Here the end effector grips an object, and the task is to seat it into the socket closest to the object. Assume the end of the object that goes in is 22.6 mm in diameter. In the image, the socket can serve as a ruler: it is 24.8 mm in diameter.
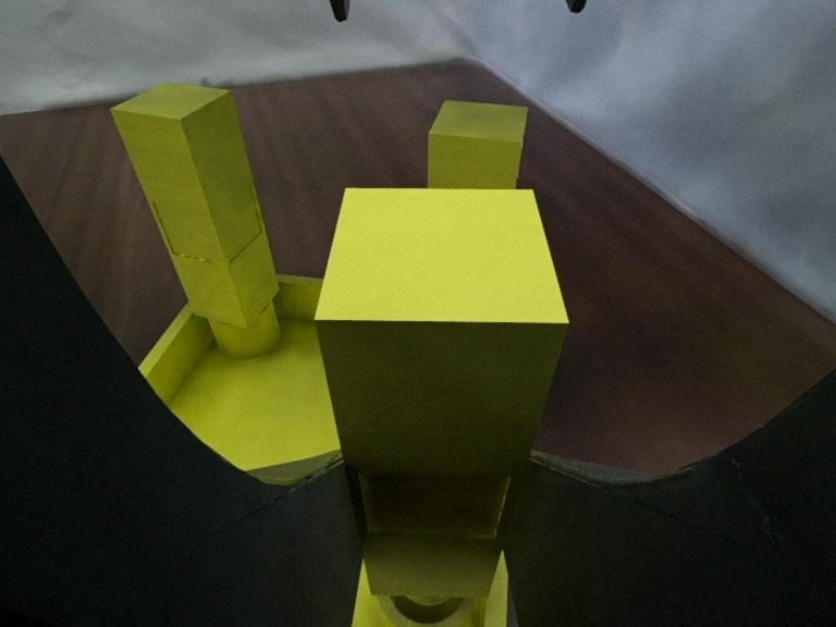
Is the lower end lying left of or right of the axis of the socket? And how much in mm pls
right, 0.7 mm

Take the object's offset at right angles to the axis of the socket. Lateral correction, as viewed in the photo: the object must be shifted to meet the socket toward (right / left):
Left

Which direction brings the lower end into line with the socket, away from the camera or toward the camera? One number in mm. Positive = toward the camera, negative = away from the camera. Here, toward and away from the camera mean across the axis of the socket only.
+1.7

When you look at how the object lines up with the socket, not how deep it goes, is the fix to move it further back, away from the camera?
No

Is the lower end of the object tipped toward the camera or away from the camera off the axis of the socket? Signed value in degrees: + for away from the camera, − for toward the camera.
+1
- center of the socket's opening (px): (426, 578)
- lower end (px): (428, 569)
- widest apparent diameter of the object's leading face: 70 px
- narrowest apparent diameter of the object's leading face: 66 px
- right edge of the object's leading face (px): (462, 571)
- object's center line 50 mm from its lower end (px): (431, 494)
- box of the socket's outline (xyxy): [386, 538, 466, 624]
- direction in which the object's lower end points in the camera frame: [0.00, 0.72, 0.70]
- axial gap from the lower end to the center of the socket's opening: 2.6 mm
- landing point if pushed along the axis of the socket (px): (428, 573)
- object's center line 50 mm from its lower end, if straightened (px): (432, 490)
